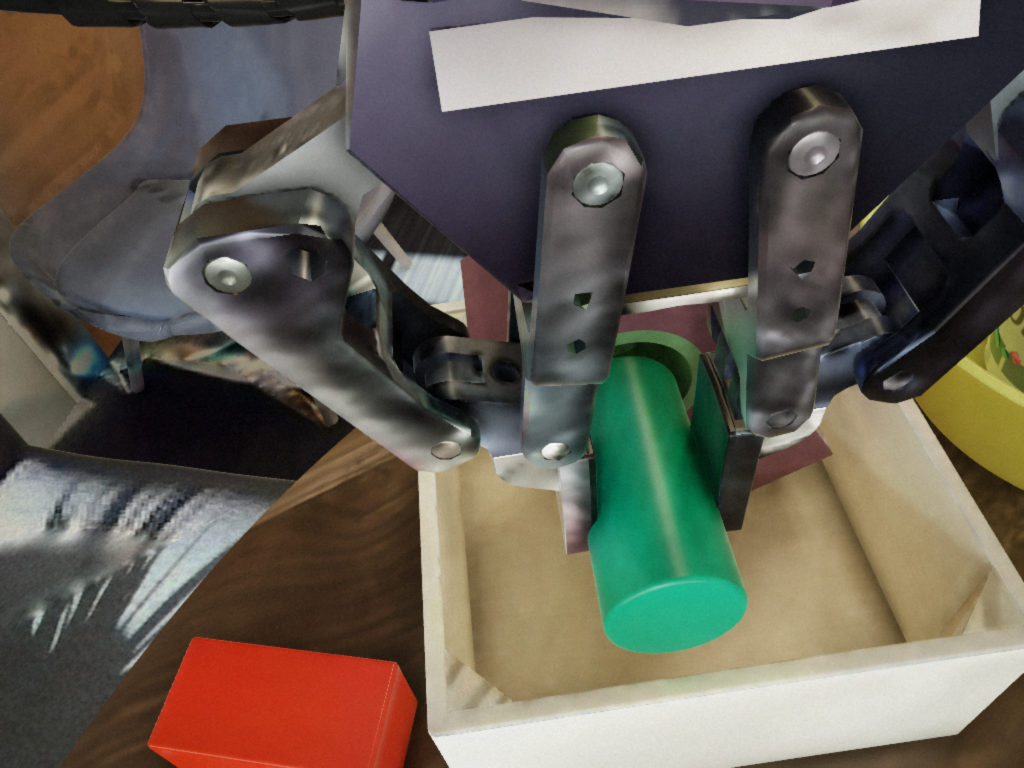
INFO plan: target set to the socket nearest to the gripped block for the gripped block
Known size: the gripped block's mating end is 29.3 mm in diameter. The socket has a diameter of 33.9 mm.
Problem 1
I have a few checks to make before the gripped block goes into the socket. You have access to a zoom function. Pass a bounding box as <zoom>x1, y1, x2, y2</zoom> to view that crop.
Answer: <zoom>480, 290, 920, 730</zoom>
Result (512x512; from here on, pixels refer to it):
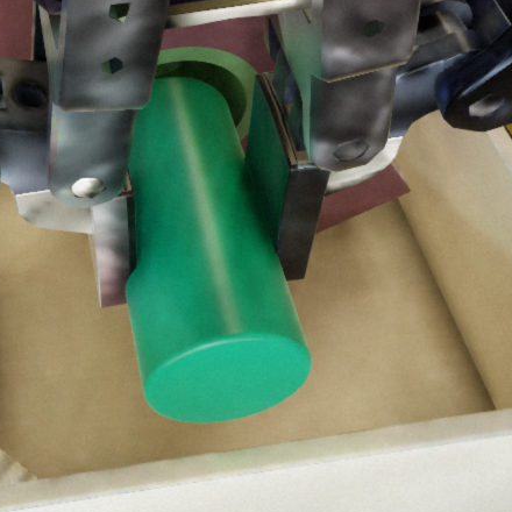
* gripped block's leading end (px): (162,123)
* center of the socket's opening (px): (169,116)
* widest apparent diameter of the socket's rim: 158 px
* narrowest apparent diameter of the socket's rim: 98 px
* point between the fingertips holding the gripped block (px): (189,250)
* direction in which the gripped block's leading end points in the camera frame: [-0.10, -0.70, 0.71]
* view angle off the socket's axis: 51°
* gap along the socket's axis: 1.6 mm
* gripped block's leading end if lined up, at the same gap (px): (170,121)
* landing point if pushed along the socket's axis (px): (160,118)
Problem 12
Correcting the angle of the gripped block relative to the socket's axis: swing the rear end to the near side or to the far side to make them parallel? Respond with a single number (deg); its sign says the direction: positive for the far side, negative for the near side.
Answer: 4
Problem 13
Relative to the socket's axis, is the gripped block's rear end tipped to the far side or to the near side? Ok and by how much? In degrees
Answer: near side, 4°
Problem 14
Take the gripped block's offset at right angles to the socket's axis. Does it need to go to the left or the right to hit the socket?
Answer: right
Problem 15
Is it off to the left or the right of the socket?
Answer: left
